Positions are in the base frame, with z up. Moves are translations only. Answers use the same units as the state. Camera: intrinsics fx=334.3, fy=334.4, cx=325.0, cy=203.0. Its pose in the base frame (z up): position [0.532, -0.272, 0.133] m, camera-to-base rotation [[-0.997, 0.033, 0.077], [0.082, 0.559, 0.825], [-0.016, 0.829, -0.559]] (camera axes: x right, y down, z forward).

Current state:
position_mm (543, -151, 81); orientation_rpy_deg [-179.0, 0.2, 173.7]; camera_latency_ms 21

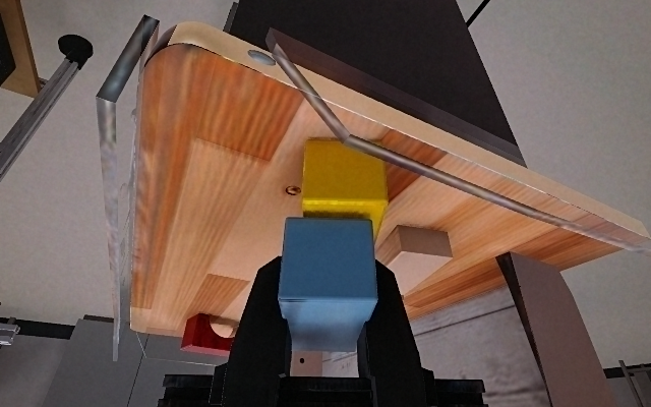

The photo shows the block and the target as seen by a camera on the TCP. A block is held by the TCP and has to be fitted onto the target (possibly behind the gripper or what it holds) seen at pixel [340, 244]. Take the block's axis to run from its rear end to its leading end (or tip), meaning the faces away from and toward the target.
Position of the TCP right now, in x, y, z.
(543, -151, 81)
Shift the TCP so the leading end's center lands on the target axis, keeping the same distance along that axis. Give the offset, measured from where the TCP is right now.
(-6, -5, 0)
